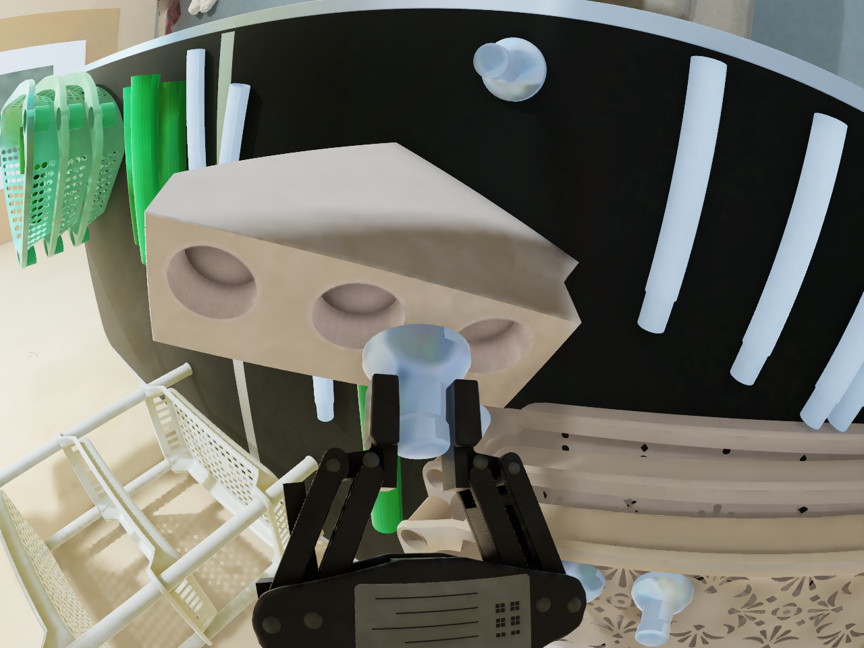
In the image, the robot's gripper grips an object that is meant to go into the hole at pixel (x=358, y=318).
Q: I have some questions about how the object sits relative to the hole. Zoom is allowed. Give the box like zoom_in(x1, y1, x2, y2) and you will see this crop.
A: zoom_in(220, 160, 610, 550)
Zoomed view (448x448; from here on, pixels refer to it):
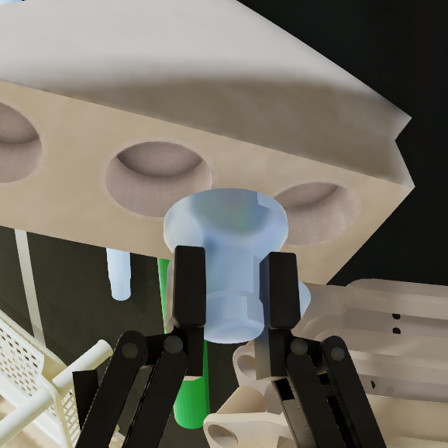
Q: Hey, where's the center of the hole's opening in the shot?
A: (158,182)
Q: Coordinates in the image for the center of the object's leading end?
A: (225,224)
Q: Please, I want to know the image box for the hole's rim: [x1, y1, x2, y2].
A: [105, 141, 212, 217]
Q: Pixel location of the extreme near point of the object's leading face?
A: (228,187)
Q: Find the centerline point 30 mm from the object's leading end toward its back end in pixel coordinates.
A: (230,323)
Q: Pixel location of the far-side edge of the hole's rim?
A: (161,217)
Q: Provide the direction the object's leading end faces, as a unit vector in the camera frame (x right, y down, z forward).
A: [-0.06, -0.81, 0.59]
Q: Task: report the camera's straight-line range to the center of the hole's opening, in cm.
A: 16.6 cm
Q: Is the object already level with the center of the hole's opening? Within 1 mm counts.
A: no
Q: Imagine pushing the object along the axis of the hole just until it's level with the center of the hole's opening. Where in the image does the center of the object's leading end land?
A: (220,161)
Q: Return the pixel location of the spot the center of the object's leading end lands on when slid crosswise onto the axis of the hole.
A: (156,244)
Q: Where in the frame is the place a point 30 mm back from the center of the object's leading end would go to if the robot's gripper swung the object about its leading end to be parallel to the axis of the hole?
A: (233,317)
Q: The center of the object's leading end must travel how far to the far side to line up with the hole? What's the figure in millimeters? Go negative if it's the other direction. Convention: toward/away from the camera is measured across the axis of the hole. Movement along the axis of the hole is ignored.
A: 9
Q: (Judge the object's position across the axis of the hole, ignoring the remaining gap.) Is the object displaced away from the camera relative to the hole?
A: No
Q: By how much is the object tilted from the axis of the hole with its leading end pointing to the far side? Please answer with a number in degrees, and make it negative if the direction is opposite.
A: -7
